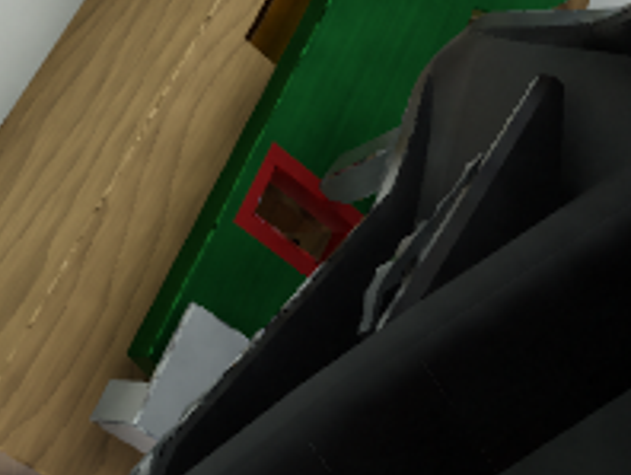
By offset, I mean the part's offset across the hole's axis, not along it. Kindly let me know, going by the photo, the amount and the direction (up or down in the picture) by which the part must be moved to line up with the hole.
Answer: Down, 0.9 mm
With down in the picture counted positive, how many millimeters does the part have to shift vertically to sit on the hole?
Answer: 0.9 mm
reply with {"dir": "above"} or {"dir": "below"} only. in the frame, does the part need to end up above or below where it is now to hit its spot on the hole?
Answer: {"dir": "below"}
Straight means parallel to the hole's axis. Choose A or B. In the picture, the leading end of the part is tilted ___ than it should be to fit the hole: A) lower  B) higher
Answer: A
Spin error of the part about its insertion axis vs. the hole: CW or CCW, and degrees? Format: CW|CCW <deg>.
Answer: CW 16
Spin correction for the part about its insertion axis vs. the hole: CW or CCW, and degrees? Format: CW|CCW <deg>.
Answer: CCW 16
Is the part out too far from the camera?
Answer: Yes
